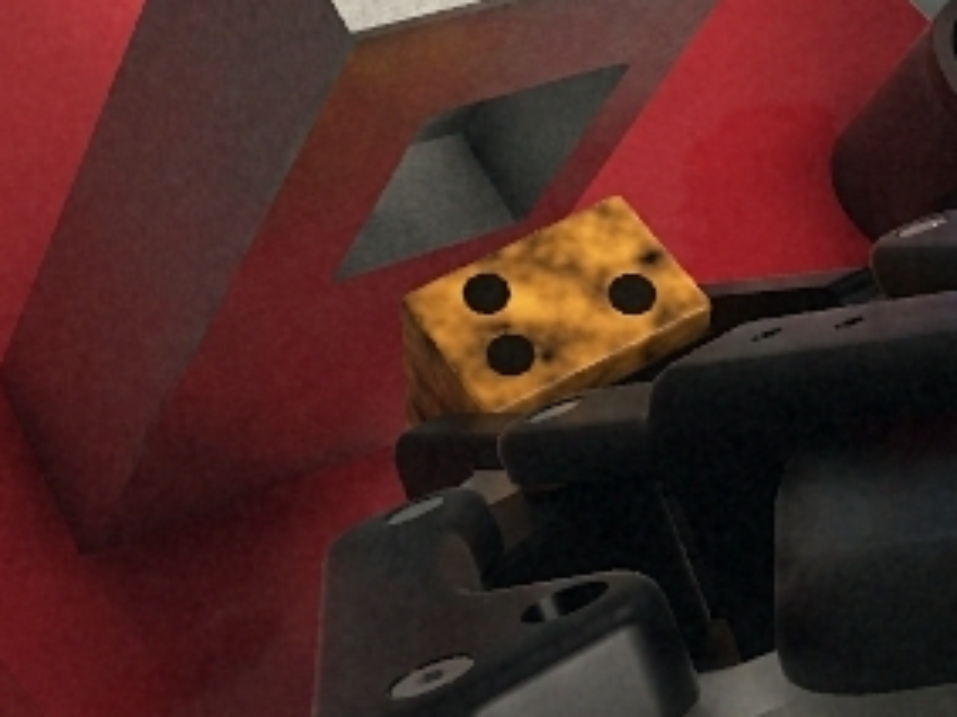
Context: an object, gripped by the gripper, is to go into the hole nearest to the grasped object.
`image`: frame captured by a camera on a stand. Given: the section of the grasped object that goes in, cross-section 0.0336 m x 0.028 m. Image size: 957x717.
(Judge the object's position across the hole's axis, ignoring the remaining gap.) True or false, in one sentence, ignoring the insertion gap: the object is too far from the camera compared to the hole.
True, it is too far from the camera.

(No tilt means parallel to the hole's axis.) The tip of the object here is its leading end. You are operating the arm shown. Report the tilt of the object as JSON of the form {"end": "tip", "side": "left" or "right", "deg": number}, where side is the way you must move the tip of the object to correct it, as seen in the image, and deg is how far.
{"end": "tip", "side": "right", "deg": 6}

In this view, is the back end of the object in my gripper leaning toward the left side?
No

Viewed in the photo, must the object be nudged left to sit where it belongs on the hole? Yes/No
No

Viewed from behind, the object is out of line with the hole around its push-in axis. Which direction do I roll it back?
Clockwise

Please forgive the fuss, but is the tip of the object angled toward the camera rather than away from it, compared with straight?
No

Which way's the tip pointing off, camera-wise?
Away from the camera.

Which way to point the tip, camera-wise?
Toward the camera.
